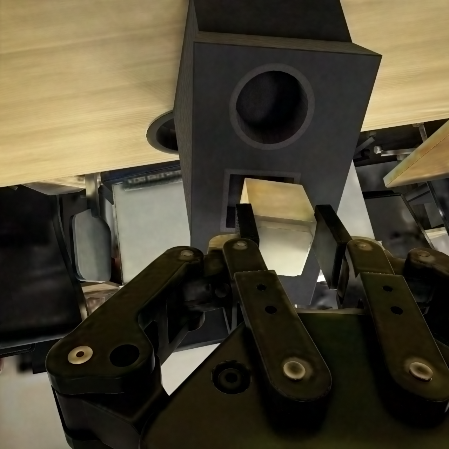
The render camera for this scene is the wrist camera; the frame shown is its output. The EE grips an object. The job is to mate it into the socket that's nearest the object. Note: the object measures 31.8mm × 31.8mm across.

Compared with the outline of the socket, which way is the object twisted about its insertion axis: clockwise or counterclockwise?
It's twisted clockwise.

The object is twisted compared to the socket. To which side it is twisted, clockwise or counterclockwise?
Clockwise

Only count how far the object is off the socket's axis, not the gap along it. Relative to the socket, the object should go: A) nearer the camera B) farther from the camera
B

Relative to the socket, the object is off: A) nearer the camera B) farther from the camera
A

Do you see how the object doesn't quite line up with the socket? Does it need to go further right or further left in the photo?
It needs to go further left.

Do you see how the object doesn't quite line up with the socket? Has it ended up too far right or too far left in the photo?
It's ended up too far right.

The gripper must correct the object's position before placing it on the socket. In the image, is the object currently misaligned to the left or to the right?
To the right

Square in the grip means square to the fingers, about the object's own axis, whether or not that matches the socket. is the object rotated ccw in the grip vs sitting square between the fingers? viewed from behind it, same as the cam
no

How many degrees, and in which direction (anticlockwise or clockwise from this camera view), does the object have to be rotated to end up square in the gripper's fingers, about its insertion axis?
8°, anticlockwise

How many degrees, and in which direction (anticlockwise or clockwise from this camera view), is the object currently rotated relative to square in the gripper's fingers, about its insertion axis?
8°, clockwise
